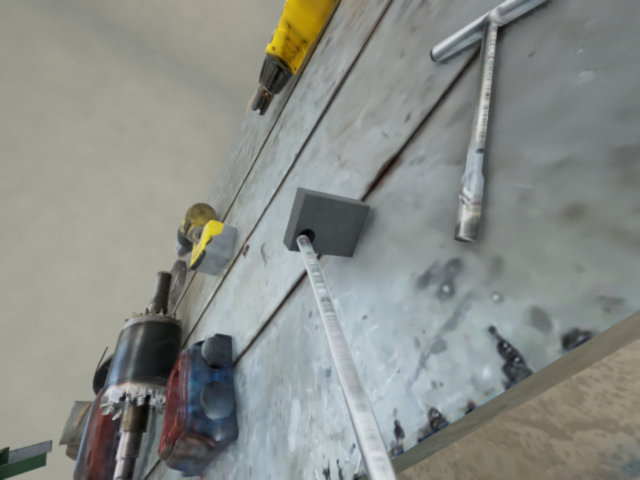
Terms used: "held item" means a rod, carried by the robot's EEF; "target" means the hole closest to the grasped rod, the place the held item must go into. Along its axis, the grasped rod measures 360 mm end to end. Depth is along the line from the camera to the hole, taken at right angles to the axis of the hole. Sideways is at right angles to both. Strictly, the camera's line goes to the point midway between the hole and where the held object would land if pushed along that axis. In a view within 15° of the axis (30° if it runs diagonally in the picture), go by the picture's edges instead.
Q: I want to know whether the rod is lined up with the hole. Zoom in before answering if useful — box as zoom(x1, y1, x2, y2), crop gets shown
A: zoom(250, 190, 350, 290)
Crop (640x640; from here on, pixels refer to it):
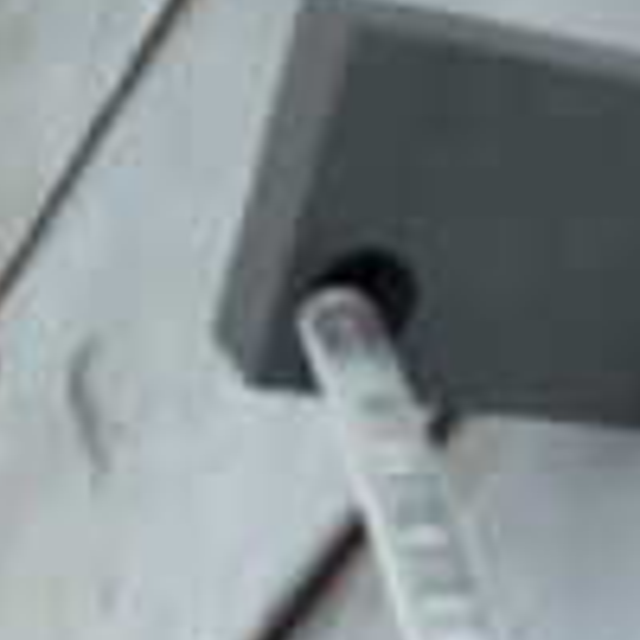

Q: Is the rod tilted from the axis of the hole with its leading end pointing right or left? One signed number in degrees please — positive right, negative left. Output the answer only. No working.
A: 10.4
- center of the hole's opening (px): [361, 306]
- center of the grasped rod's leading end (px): [336, 320]
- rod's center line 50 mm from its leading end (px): [405, 547]
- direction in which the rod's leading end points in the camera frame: [-0.19, -0.47, 0.86]
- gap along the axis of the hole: 1 mm
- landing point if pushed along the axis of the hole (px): [333, 316]
